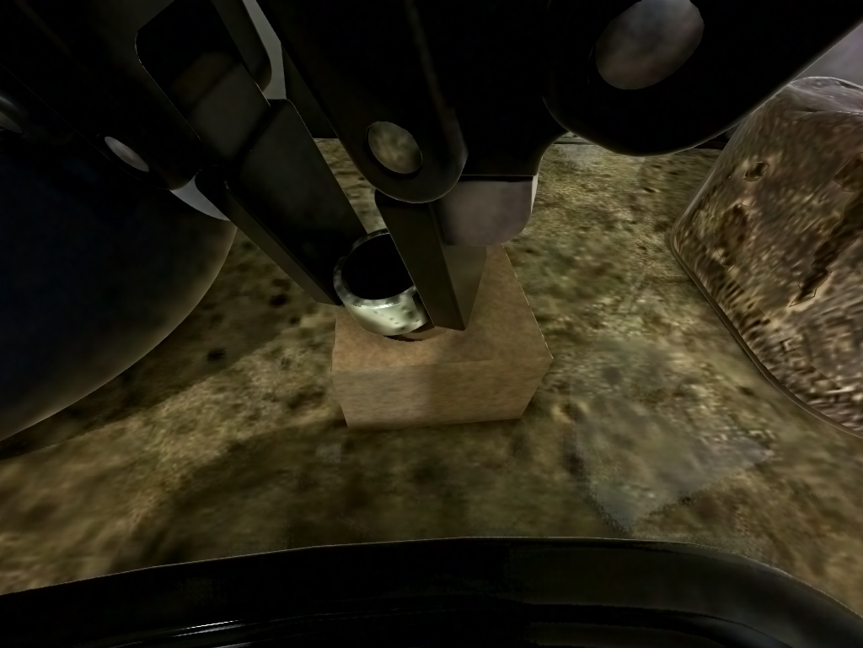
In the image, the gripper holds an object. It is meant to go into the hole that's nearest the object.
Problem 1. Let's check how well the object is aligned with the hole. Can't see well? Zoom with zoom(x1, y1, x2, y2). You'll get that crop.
zoom(310, 220, 510, 420)
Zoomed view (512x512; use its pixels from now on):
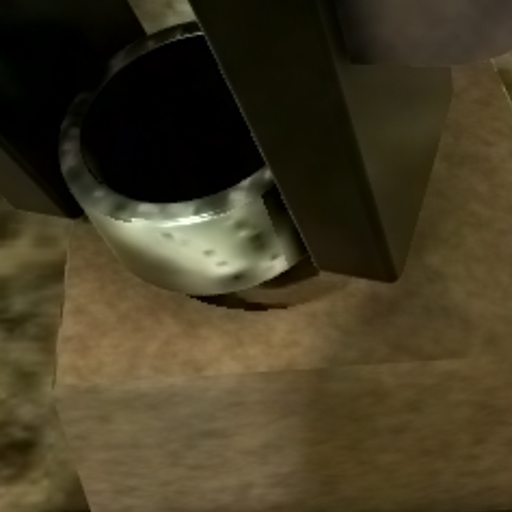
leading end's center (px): (224, 190)
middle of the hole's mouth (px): (257, 215)
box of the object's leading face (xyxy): [105, 98, 347, 297]
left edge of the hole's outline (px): (132, 216)
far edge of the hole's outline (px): (254, 136)
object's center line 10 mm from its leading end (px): (192, 117)
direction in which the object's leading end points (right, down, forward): [0.19, 0.55, 0.82]
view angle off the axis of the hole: 45.3 deg
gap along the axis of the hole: 0.005 m
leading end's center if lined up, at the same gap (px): (257, 181)
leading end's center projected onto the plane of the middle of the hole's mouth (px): (225, 223)
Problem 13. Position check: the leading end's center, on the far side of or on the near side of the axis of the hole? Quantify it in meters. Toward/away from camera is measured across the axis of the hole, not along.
0.001 m to the near side
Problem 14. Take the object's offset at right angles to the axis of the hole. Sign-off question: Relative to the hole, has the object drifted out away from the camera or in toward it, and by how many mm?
In toward the camera, 1 mm
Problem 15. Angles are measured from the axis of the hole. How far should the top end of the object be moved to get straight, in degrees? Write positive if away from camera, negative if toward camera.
+7.3°
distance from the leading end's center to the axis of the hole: 0.003 m
